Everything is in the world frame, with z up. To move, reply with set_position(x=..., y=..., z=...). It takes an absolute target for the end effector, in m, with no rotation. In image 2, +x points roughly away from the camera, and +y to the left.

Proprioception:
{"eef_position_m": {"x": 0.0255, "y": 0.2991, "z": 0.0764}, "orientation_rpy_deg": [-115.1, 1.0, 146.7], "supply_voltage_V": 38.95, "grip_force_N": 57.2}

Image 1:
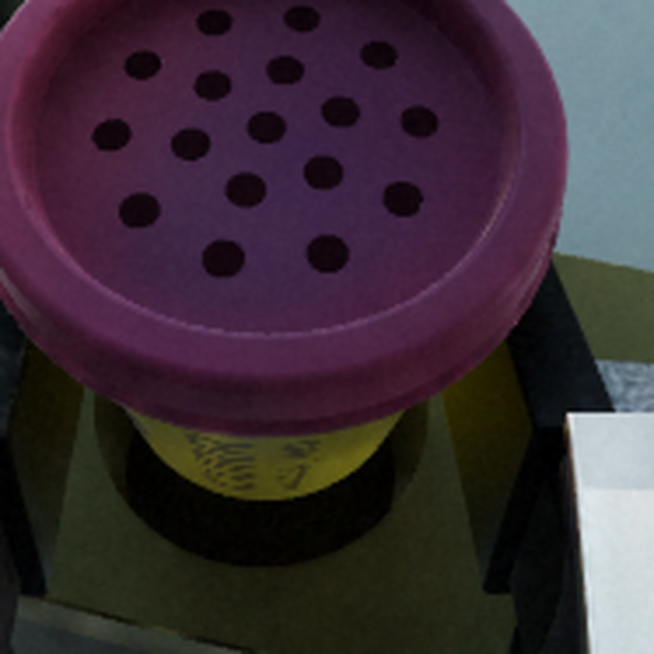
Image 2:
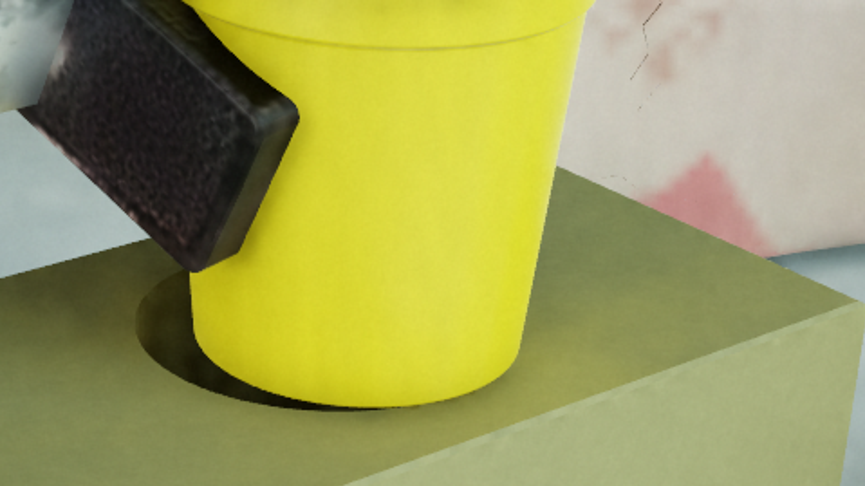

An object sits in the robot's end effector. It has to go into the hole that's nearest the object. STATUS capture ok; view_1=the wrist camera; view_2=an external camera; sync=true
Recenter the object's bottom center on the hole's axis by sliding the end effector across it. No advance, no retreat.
set_position(x=0.0285, y=0.3029, z=0.0764)
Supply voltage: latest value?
38.95 V
